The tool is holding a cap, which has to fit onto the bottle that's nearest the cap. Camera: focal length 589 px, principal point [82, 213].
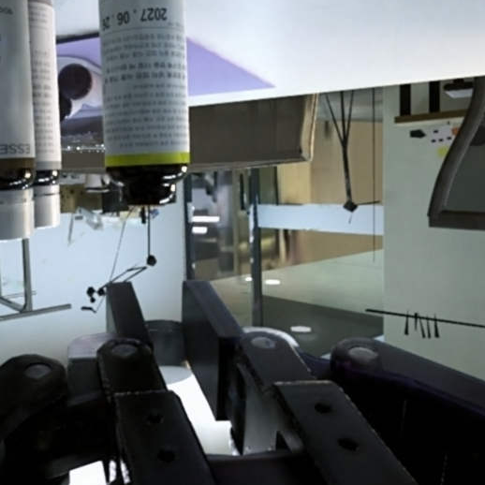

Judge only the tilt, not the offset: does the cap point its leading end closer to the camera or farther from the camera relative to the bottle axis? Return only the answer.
farther
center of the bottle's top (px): [148, 203]
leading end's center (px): [152, 331]
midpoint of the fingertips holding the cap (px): [155, 313]
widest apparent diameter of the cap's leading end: 71 px
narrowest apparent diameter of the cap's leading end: 24 px
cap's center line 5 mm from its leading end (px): [154, 347]
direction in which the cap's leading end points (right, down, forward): [-0.05, -0.86, 0.51]
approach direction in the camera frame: [-0.04, -1.00, -0.08]
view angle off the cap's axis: 71°
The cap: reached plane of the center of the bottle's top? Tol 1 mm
no
